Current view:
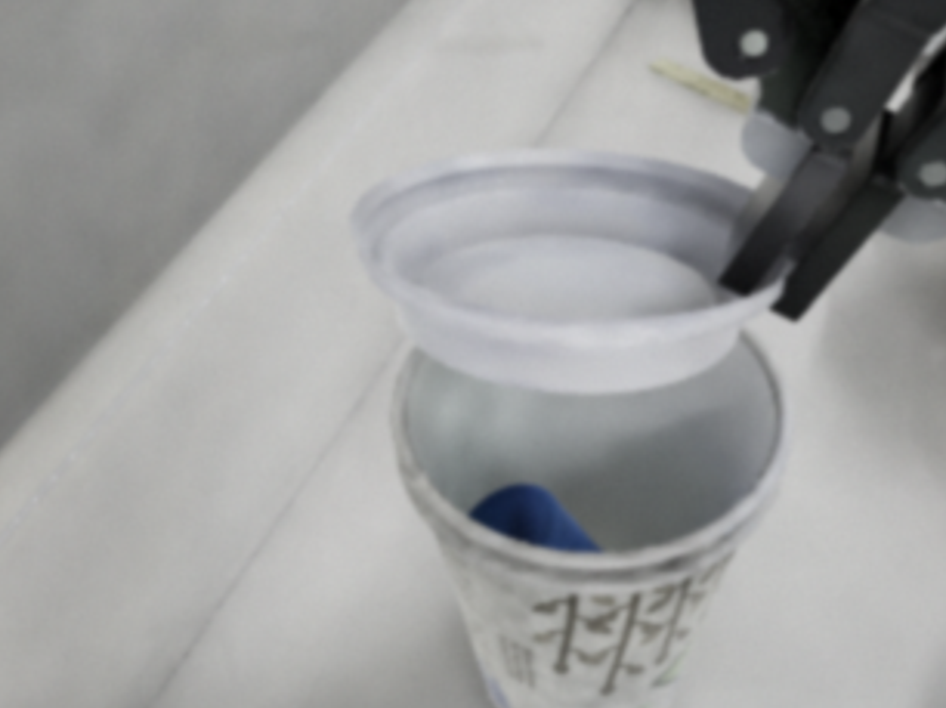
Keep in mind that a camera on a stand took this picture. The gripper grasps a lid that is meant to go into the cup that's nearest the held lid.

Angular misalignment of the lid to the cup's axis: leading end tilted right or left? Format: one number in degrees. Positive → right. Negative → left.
-3
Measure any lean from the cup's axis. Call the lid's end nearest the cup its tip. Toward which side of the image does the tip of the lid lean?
Left
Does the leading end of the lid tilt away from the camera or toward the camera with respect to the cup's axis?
Toward
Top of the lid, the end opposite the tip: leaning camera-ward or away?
Away
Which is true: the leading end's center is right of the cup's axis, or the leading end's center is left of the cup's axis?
Left
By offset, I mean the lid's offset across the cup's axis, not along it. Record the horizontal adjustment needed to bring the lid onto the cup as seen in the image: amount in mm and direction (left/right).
5.5 mm right
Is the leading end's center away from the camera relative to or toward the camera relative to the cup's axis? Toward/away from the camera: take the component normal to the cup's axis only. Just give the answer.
Away
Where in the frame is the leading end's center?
(565, 310)
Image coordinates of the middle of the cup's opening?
(588, 397)
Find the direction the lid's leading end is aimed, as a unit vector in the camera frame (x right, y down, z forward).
[-0.02, 0.81, 0.58]
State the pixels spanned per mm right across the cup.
4.5
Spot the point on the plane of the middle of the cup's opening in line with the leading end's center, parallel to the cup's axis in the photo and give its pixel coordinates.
(564, 371)
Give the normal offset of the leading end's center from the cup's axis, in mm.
9.9
